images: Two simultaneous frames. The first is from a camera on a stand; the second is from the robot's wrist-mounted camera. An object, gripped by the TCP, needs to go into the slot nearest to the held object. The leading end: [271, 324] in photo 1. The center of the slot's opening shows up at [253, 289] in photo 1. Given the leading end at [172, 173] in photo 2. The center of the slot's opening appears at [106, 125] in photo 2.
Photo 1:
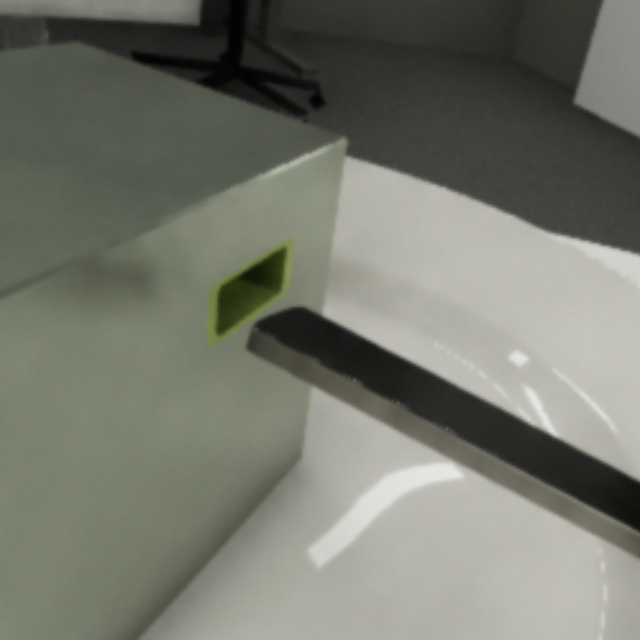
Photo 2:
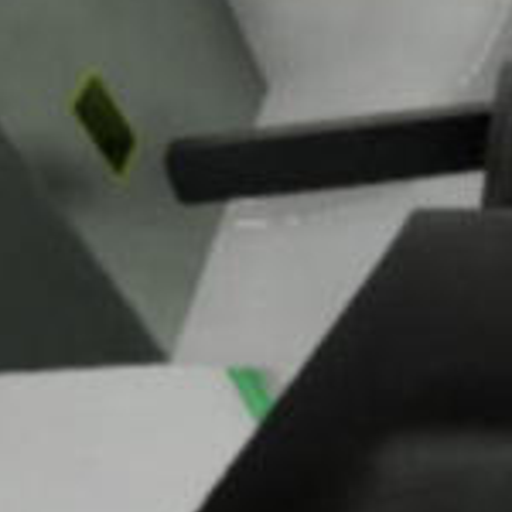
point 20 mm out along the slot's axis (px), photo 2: [228, 112]
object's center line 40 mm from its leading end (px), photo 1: [574, 485]
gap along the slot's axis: 8 mm

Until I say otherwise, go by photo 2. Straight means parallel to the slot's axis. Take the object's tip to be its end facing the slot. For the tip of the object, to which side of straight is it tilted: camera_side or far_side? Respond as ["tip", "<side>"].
["tip", "camera_side"]

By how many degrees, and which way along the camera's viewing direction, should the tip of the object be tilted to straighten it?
7° away from the camera
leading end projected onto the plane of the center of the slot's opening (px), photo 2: [126, 177]

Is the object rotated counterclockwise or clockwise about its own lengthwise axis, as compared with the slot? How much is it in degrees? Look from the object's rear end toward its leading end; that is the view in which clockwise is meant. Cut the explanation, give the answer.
clockwise, 10°

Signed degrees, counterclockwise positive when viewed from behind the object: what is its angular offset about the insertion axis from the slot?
-10

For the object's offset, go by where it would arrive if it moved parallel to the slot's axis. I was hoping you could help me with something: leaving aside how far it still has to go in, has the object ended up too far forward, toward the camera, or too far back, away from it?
back
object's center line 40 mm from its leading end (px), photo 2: [425, 142]
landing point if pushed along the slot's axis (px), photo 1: [209, 301]
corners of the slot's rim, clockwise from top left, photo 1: [218, 287], [287, 244], [282, 291], [215, 339]

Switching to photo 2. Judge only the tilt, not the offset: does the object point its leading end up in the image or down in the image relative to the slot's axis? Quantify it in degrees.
down, 1°

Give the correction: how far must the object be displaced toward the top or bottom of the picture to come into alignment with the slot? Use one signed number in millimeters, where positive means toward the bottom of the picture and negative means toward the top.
-8 mm

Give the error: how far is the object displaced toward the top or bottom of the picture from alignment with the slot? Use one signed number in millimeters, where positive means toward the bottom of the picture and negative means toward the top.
+8 mm
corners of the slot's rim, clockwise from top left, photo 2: [94, 71], [136, 140], [118, 177], [72, 108]
